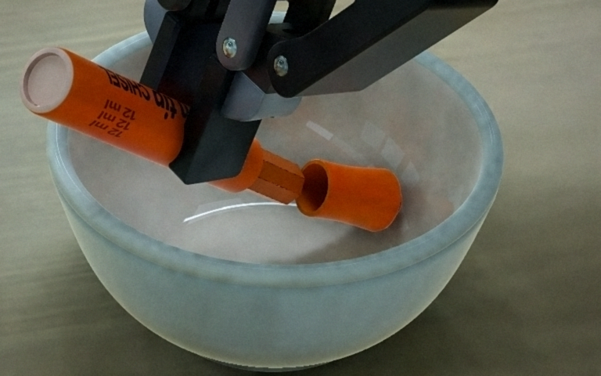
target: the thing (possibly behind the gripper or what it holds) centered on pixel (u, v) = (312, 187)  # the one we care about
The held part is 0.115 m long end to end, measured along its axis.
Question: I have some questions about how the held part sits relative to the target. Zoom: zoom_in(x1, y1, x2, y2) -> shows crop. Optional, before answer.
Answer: zoom_in(190, 110, 340, 260)
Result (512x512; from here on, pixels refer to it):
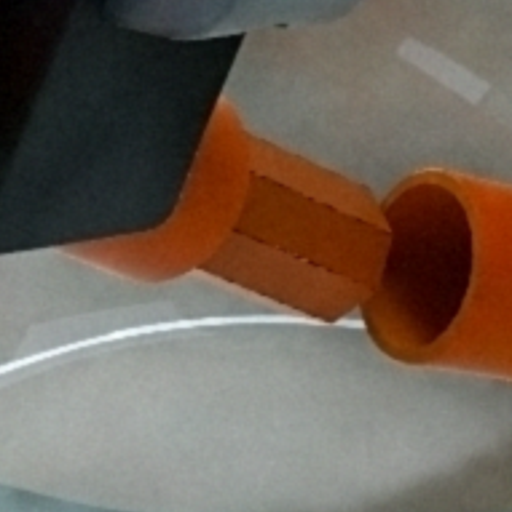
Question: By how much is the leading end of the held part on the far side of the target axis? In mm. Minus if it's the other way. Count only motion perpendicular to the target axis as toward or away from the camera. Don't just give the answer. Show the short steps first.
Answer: Leading end at (327, 251), target at (418, 266)
Gap along the axis ≈ 5.6 mm
Pushed straight in, it lands at (376, 260)
Its miss has a component of 42.6 px away from the camera
Scale that way ≈ 6.98 px/mm
Offset = 42.6 / 6.98 = 6.1 mm
Answer: +6.1
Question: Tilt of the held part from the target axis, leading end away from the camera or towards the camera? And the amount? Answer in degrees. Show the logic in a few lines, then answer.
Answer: If it were straight, the held part would be seen about 53° from end-on
It's seen about 35° from end-on
Its back end leans 53 - 35 = 18° towards the camera, so its leading end points away from the camera
Answer: Away, 18 degrees
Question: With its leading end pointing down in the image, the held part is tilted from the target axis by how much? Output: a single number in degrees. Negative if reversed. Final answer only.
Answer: +7
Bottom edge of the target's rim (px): (403, 349)
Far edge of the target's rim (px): (367, 256)
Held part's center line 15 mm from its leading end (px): (236, 212)
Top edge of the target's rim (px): (434, 182)
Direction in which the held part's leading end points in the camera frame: [0.51, 0.22, 0.83]
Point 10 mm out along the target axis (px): (329, 249)
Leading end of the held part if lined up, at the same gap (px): (369, 257)
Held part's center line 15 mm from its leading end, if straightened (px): (192, 226)
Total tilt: 20 degrees
